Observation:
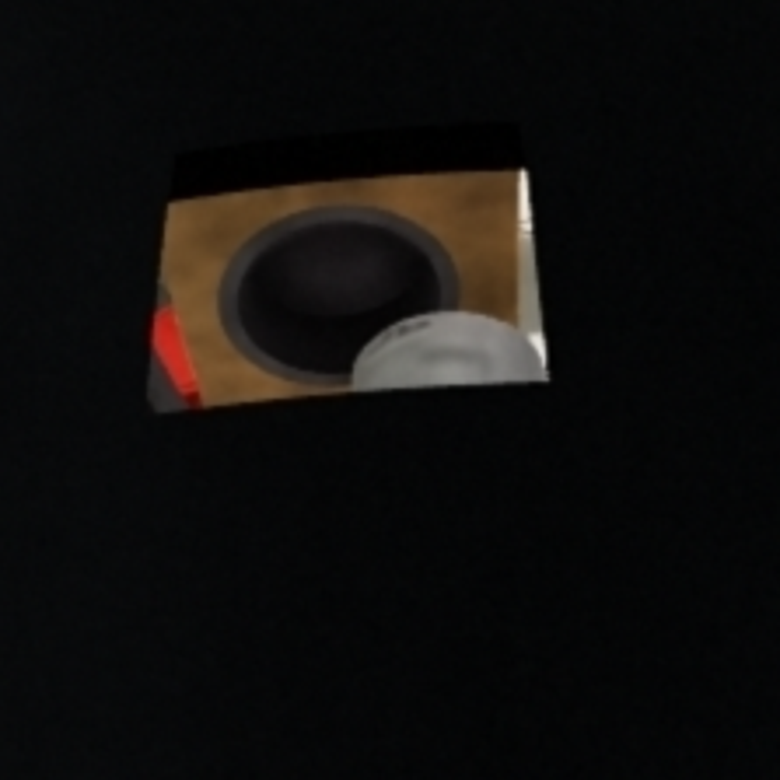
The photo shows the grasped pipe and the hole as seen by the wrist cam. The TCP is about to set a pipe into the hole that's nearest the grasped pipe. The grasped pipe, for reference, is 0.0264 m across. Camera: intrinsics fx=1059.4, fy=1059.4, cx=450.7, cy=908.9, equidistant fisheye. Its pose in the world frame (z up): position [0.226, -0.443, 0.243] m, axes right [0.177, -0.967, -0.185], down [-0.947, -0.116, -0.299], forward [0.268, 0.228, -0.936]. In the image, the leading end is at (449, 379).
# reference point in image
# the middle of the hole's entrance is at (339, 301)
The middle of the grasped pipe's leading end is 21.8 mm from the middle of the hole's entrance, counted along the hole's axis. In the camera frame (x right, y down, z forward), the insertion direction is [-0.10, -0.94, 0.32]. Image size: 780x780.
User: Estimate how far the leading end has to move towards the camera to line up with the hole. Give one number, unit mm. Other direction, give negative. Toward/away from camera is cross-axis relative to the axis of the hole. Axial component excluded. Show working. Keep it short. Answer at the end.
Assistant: Leading end at (449, 379), hole at (339, 301)
Gap along the axis ≈ 21.8 mm
Pushed straight in, it lands at (434, 287)
Its miss has a component of 3.9 px nearer to the camera
Scale that way ≈ 4.99 px/mm
Offset = 3.9 / 4.99 = 0.8 mm
So: -0.8

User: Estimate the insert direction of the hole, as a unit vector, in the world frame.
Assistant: [0.96, 0.28, 0.00]

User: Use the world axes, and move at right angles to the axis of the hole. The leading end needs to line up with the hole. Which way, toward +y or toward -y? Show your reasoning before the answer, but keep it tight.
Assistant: Move to the right ≈ -14.4 mm, along [0.28, -0.95, -0.15]
Move further from the camera ≈ 0.8 mm, along [-0.04, 0.14, -0.99]
y: -14.4 × -0.95 + 0.8 × 0.14 = 13.8 mm
So: +y

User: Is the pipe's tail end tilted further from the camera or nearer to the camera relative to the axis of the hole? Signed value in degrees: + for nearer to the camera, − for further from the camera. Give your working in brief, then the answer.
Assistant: Leading end at (449, 379)
10 mm back along its center line: (451, 431)
If it were straight, that would be at (456, 429)
The difference has a component of 2.1 px further from the camera
At about 5.16 px/mm, that's 2.1 / 5.16 = 0.4 mm
Its tail end leans asin(0.4 / 10) = 2° that way, so its leading end points nearer to the camera
So: -2

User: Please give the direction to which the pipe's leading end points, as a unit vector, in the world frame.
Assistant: [0.98, 0.21, 0.03]

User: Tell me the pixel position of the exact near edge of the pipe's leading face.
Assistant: (445, 310)

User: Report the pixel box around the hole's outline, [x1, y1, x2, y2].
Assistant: [237, 221, 440, 373]

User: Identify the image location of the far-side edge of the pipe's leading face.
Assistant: (452, 441)

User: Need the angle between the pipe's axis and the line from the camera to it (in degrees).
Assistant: 45 degrees

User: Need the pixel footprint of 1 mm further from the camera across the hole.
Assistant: 5.0

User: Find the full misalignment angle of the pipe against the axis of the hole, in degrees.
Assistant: 5 degrees
